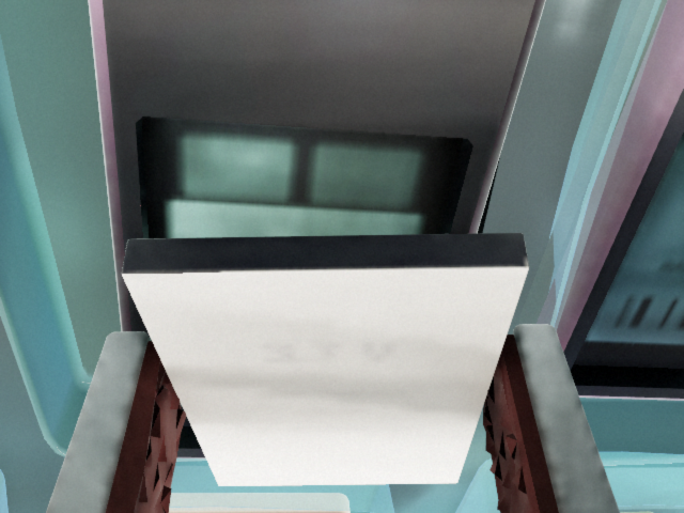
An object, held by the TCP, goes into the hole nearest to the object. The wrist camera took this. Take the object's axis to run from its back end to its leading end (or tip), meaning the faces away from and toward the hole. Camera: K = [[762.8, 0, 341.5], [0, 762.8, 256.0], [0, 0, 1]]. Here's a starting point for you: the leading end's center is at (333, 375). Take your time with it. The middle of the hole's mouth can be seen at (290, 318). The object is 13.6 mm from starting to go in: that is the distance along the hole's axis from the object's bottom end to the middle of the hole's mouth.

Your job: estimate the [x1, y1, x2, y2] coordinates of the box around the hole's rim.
[133, 112, 479, 453]
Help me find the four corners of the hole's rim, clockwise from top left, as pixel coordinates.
(133, 112), (479, 137), (392, 453), (154, 448)
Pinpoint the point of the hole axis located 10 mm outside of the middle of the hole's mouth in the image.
(291, 367)
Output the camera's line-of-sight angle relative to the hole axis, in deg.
45
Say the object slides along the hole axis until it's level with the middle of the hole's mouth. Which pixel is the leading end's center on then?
(328, 308)
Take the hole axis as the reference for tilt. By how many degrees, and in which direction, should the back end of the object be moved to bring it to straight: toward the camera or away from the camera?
15°, toward the camera
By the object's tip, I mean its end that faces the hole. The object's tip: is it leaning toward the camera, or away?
toward
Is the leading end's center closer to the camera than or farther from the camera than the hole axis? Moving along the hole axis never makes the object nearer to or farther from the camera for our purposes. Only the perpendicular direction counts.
Closer
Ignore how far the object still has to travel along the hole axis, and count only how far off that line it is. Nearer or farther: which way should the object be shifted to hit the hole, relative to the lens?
Farther
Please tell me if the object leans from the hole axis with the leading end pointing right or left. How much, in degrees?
3° right
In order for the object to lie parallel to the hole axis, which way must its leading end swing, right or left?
Left
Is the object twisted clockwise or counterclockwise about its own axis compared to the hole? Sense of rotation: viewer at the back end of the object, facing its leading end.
Counterclockwise
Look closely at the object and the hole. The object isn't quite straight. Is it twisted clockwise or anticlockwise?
anticlockwise
